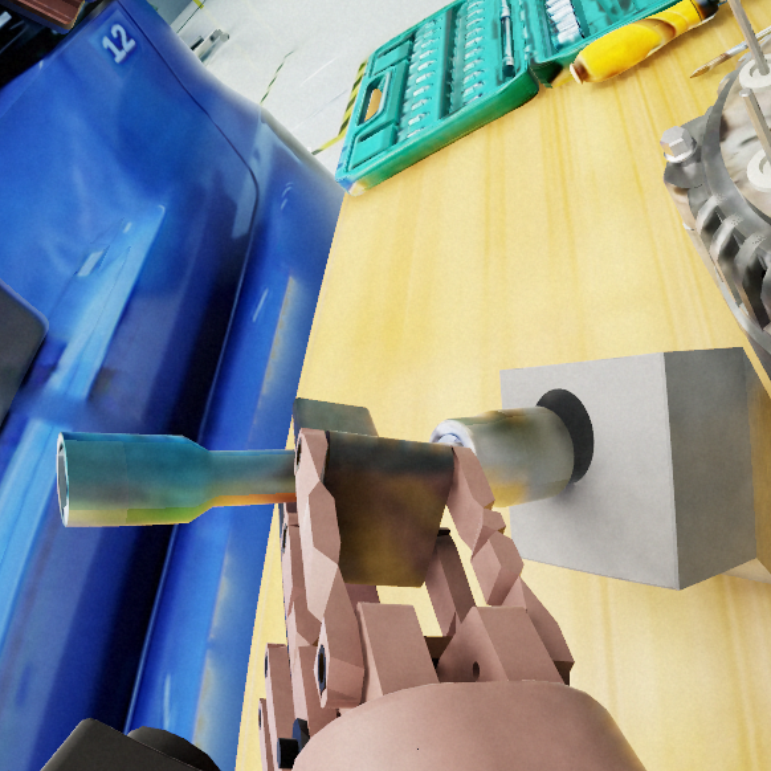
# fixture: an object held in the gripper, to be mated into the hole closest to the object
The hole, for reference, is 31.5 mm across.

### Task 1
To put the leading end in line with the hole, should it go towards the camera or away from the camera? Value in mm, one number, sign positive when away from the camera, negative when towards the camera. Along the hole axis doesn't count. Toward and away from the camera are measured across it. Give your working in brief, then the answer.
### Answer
Leading end at x=541, y=452, hole at x=560, y=437
Gap along the axis ≈ 3.7 mm
Pushed straight in, it lands at x=550, y=451
Its miss has a component of 12.1 px away from the camera
Scale that way ≈ 1.96 px/mm
Offset = 12.1 / 1.96 = 6.2 mm
So: -6.2

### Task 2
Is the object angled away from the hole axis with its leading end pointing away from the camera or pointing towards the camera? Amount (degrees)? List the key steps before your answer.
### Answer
If it were straight, the object would be seen about 52° from end-on
It's seen about 48° from end-on
Its back end leans 52 - 48 = 4° towards the camera, so its leading end points away from the camera
So: away, 4 deg

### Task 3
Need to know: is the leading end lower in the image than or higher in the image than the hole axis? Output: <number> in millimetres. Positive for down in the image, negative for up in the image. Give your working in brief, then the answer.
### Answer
Leading end at x=541, y=452, hole at x=560, y=437
Gap along the axis ≈ 3.7 mm
Pushed straight in, it lands at x=550, y=451
Its miss has a component of 12.5 px down in the image
Scale that way ≈ 3.05 px/mm
Offset = 12.5 / 3.05 = 4.1 mm
So: 4.1
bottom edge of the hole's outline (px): x=567, y=485
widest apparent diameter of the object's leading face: 93 px
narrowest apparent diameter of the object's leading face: 63 px
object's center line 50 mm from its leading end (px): x=410, y=469
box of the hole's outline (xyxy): [530, 388, 594, 485]
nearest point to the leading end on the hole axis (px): x=551, y=438
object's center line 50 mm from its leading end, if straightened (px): x=405, y=469
